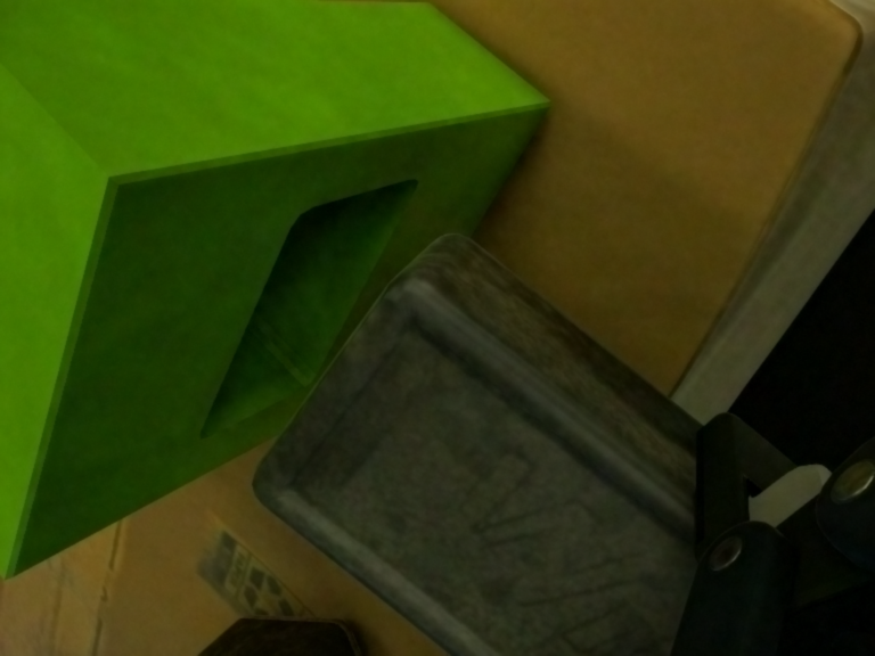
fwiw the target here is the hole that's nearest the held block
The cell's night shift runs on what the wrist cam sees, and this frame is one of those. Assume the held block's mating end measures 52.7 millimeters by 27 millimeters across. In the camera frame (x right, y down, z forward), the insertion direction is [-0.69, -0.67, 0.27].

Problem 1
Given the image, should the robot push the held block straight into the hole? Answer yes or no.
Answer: No. Tilt the held block's tail end 6.8° to the left and 15.9° nearer to the camera, pivoting on its leading end. Roll it 10.9° anticlockwise, as seen from its tail end. Shift the held block 3.4 mm further from the camera. Then slide it straight in.
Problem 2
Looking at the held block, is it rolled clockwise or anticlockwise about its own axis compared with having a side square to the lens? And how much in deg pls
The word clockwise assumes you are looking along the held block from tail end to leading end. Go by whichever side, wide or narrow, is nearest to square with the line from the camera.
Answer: anticlockwise, 31.0°
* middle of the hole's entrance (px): (305, 314)
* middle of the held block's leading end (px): (343, 350)
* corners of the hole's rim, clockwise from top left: (298, 208), (422, 176), (310, 386), (195, 443)
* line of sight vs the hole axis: 67.4°
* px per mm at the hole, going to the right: 5.7
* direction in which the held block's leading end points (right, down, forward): [-0.78, -0.63, -0.02]
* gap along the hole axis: 11.0 mm
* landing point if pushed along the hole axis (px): (301, 307)
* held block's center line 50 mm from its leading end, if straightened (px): (560, 570)
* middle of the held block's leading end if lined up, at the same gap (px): (346, 356)
